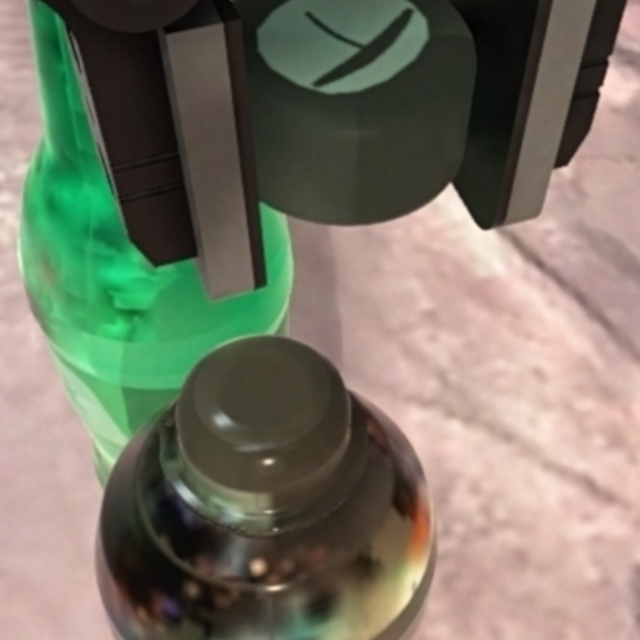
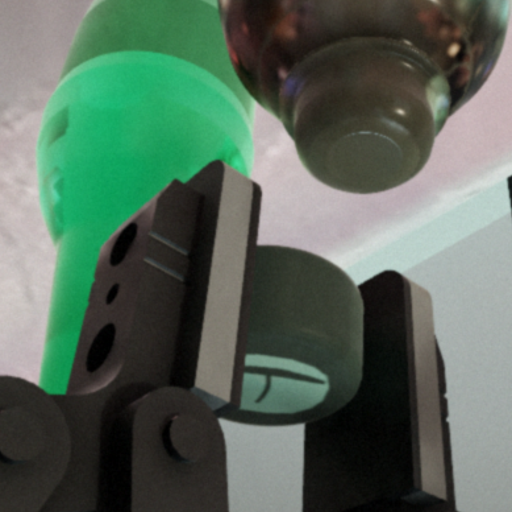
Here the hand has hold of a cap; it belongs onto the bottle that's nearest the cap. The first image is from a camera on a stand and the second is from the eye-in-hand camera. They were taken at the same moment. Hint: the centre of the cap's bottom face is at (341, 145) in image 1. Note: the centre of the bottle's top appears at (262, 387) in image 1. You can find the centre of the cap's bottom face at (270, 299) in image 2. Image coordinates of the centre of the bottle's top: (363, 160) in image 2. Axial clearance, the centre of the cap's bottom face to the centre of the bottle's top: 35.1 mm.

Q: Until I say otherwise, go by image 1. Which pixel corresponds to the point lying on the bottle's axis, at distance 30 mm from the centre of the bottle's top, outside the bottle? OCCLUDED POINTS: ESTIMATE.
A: (248, 239)
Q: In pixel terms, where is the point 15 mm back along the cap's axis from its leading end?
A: (342, 37)
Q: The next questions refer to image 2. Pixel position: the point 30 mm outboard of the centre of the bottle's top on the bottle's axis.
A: (364, 294)
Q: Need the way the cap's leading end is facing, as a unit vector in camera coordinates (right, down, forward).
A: [0.06, -0.81, 0.59]
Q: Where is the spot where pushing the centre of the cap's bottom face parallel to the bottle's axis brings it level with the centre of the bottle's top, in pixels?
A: (282, 139)
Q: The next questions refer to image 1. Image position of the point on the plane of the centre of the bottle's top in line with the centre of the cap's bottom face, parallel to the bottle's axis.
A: (338, 329)
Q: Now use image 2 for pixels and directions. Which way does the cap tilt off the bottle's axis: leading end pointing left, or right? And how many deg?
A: Left, 1°
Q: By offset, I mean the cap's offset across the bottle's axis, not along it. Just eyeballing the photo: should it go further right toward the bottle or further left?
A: It should go further right.
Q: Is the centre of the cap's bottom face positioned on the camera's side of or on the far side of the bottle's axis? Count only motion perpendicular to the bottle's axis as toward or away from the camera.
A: Camera's side
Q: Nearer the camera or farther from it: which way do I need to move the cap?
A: Farther from it.
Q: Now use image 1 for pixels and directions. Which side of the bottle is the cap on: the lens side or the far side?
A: the far side
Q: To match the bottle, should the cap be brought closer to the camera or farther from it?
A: Closer
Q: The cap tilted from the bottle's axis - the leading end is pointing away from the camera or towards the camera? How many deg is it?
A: Away, 1°
